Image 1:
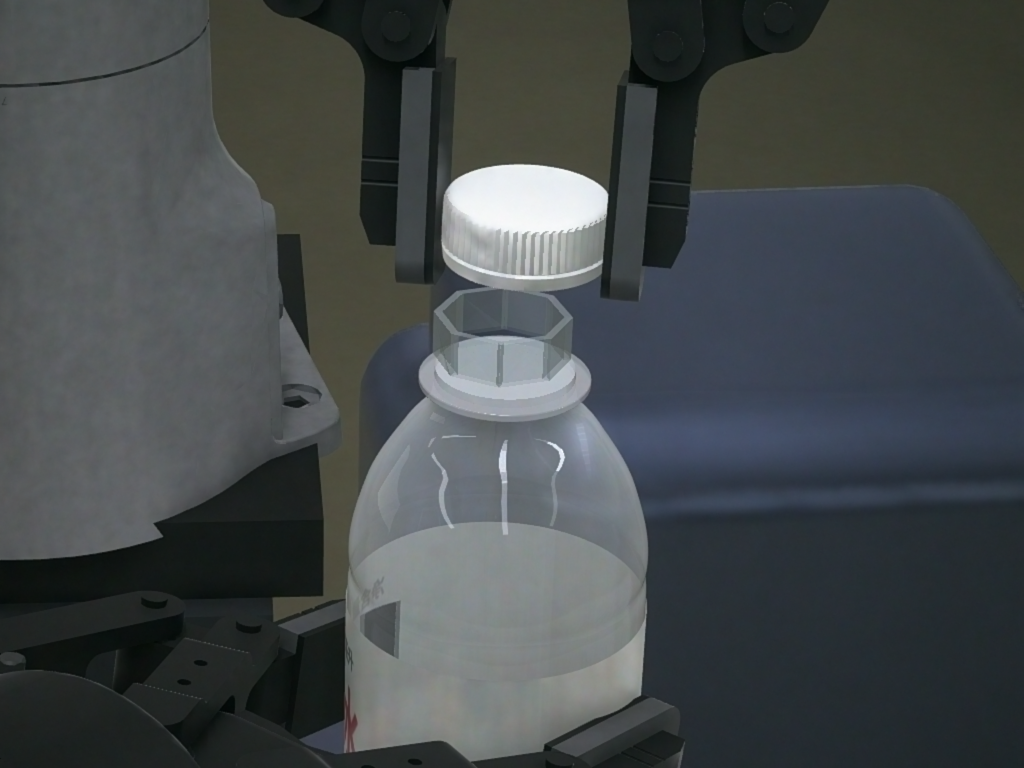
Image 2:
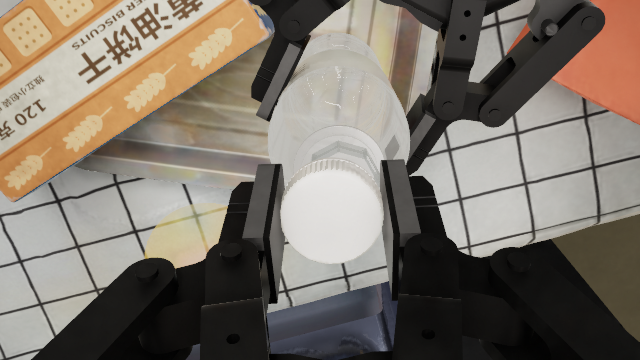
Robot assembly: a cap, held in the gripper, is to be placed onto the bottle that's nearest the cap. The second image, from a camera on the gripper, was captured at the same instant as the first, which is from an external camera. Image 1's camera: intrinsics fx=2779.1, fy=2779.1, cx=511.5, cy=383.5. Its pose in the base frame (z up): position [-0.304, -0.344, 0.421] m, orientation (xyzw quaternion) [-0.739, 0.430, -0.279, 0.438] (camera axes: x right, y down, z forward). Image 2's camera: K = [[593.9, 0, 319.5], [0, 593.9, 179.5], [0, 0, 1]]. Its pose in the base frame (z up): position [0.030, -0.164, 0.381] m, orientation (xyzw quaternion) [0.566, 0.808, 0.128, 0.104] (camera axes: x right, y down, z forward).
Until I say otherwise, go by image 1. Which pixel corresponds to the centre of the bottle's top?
(502, 314)

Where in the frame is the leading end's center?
(525, 257)

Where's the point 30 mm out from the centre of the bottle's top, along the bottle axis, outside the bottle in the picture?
(508, 157)

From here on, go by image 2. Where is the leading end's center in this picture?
(332, 203)

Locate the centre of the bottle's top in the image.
(342, 184)

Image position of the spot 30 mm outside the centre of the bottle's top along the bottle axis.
(344, 221)

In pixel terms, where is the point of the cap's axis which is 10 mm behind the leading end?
(331, 216)

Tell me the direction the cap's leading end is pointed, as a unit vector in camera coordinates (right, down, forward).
[0.03, -0.34, 0.94]

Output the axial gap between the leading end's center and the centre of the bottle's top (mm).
10

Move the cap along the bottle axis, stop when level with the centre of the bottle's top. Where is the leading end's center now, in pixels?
(332, 191)

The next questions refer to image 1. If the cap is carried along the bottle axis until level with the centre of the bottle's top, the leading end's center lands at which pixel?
(523, 310)

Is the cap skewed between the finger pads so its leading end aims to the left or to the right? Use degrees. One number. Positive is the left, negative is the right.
0

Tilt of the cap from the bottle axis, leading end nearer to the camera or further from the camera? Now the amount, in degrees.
1° nearer

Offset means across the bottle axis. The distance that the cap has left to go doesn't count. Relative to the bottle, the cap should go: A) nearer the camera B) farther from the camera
A

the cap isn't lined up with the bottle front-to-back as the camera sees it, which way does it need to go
forward, toward the camera

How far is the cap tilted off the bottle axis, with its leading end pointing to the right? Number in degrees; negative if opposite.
-1

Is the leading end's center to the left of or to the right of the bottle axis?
right

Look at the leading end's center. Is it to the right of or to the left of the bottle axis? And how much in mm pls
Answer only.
4 mm right
